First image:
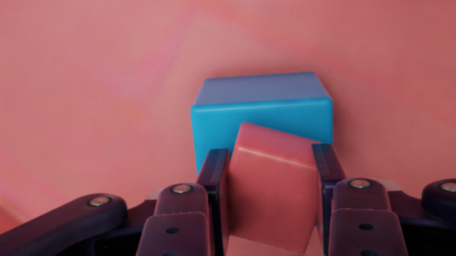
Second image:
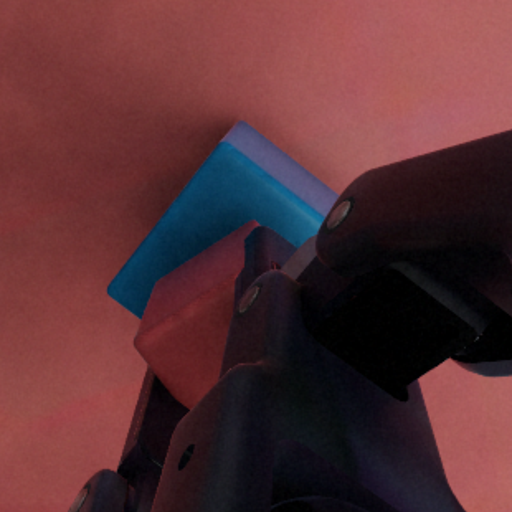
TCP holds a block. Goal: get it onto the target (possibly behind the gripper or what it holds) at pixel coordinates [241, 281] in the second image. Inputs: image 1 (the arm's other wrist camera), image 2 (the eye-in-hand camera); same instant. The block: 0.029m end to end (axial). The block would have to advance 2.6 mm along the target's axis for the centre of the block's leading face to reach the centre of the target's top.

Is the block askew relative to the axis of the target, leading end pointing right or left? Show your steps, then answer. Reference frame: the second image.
Leading end at (238, 296)
10 mm back along its center line: (237, 316)
If it were straight, that would be at (233, 315)
The difference has a component of 3.7 px right
At about 4.48 px/mm, that's 3.7 / 4.48 = 0.8 mm
Its rear end leans asin(0.8 / 10) = 5° that way, so its leading end points left
So: Left
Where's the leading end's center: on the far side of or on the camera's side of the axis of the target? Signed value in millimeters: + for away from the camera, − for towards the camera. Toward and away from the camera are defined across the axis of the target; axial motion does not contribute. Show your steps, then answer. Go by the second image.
The second image: leading end at (238, 296), target at (241, 281)
The first image: leading end at (271, 168), target at (264, 169)
Let g be the gap along the axis, d the offset away from the second image's camera, and s the offset to the right in the second image
s ≈ 0.1 mm
In the second image it looks 3.6 mm out along the axis: 0.39 g + 0.92 d = 3.6
In the first image it looks -0.1 mm out along the axis: 0.4 g - 0.39 d - 0.83 s = -0.1
Solving: g = 2.7 mm, d = 2.8 mm
So: 2.8
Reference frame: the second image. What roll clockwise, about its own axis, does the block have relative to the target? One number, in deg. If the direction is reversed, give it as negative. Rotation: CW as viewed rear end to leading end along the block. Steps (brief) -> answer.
Across its leading end, its midline runs from (188, 328) to (288, 264)
Matched to the target, that would run from (201, 341) to (275, 251)
So it's rolled about 18° clockwise
So: 18
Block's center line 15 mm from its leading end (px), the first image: (271, 184)
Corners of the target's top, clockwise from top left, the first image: (189, 107), (333, 98), (334, 227), (203, 232)
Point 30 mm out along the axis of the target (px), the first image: (266, 209)
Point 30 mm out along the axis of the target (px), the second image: (226, 342)
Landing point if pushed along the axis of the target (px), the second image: (239, 292)
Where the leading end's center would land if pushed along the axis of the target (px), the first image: (271, 166)
